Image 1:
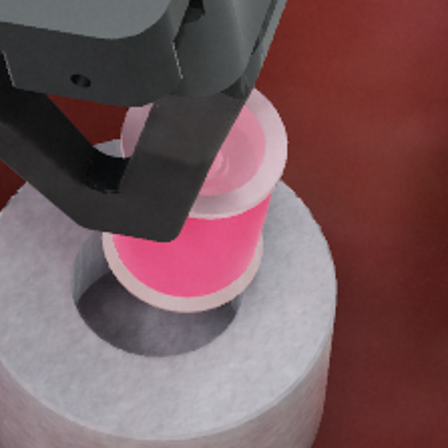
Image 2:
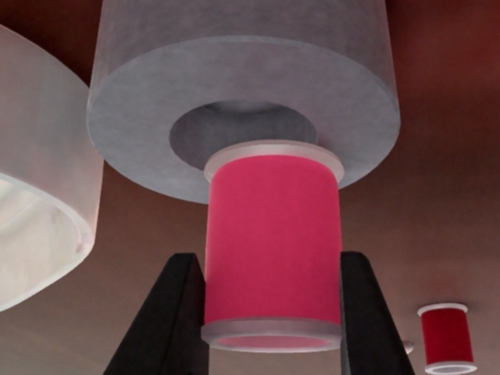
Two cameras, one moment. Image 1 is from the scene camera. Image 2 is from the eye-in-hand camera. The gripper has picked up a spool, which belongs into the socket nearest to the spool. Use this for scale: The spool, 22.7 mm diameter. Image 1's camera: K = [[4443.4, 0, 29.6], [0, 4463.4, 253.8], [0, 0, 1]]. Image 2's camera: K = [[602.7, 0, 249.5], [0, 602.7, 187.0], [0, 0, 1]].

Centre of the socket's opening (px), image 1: (157, 282)
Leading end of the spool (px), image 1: (181, 243)
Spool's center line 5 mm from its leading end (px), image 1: (186, 225)
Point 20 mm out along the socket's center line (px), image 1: (161, 204)
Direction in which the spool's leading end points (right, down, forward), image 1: [-0.08, 0.49, 0.87]
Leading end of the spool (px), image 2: (273, 169)
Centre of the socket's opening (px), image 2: (243, 142)
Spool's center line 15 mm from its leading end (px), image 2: (273, 258)
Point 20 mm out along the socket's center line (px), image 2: (242, 257)
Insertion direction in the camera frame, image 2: [0.00, -0.89, 0.45]
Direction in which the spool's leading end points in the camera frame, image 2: [0.02, -0.93, 0.37]
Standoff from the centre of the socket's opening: 4.3 mm
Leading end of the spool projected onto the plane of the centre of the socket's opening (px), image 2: (273, 147)
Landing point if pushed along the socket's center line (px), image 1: (180, 259)
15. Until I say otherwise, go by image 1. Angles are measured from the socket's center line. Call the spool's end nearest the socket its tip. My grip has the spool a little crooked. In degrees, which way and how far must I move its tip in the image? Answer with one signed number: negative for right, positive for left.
-4.6°
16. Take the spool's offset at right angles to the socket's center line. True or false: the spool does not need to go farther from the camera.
True
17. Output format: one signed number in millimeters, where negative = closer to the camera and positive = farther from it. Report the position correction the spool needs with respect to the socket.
-4.1
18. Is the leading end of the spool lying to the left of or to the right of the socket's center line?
Right
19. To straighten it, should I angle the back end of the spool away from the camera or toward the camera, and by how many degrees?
Away from the camera, 2.7 degrees
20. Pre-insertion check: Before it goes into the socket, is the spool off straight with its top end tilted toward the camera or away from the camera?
Its top end is tilted 2.7° toward the camera.
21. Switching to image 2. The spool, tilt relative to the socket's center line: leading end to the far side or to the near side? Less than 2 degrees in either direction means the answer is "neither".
Near side
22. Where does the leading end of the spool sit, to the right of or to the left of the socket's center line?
Right
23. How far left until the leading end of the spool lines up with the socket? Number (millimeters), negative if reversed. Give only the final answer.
+4.9
